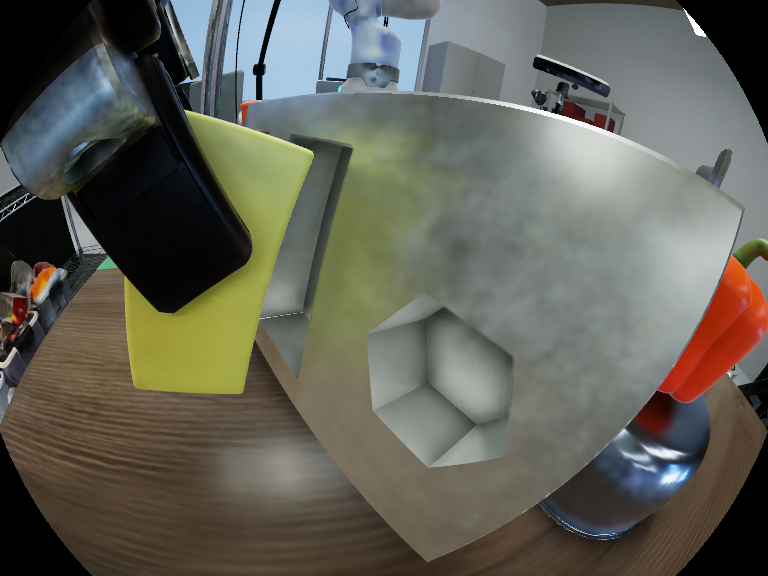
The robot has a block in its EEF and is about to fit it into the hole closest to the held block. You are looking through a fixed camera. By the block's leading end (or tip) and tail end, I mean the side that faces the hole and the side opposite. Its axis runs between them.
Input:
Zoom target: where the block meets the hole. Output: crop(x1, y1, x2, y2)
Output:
crop(110, 0, 520, 410)
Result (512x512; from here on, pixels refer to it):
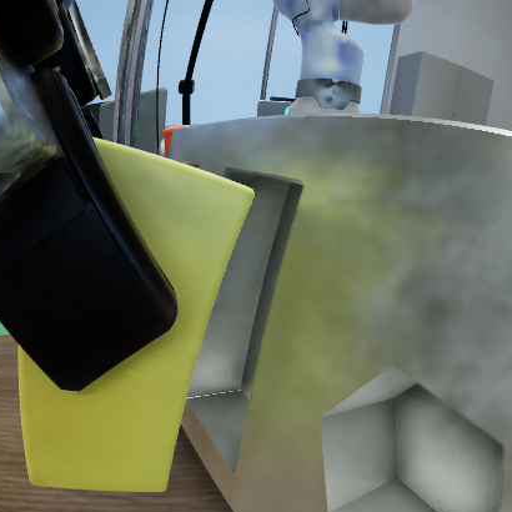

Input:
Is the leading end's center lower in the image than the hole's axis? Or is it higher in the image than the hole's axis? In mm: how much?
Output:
2.3 mm lower

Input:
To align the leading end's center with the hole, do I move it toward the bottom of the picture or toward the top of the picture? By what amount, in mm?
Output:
2.3 mm up

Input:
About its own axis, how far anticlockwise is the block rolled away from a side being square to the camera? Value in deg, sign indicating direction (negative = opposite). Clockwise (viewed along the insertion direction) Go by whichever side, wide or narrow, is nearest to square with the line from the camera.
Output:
-24

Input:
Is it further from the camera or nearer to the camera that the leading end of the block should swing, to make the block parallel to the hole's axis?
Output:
further

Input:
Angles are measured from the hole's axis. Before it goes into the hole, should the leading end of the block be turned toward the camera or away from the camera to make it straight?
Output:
away

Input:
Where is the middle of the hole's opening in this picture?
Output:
(223, 319)

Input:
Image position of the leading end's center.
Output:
(182, 332)

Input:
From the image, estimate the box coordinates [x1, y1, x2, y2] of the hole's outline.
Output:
[185, 166, 305, 475]

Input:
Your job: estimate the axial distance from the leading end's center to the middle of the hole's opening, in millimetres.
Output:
8.8

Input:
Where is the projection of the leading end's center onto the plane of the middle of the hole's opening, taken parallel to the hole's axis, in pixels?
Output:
(221, 330)
